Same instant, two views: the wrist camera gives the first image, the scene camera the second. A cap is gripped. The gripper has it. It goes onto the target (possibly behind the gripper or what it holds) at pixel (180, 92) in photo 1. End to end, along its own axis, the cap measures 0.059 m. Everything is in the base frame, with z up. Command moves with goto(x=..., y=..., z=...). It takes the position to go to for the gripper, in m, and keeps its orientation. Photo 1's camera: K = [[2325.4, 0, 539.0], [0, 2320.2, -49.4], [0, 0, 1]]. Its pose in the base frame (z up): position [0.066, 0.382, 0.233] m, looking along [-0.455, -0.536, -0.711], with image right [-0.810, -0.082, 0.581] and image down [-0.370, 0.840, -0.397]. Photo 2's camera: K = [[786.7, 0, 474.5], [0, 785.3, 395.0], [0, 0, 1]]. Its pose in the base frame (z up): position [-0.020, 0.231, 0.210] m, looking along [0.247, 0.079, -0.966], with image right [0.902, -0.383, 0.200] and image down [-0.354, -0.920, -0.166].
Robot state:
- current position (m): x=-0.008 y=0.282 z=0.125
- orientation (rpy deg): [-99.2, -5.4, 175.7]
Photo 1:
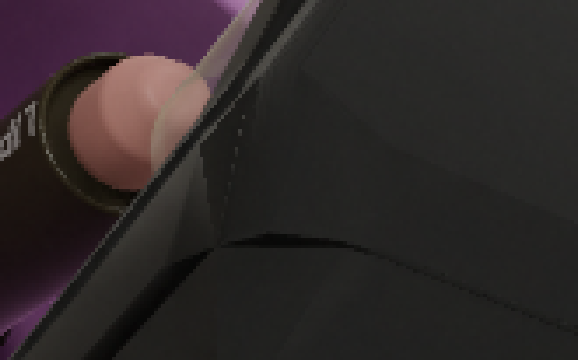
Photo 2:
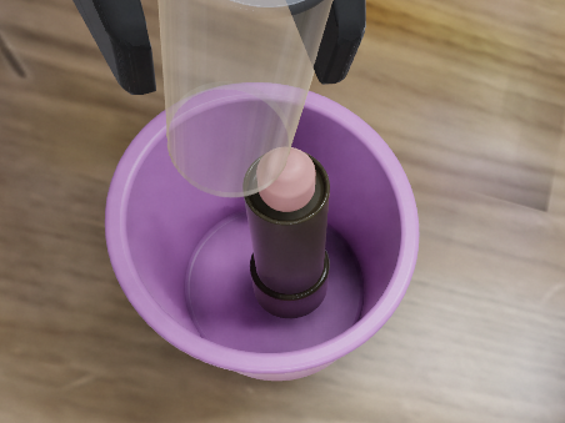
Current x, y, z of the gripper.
x=-0.008 y=0.282 z=0.125

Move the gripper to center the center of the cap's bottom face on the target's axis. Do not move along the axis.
goto(x=0.000, y=0.277, z=0.125)
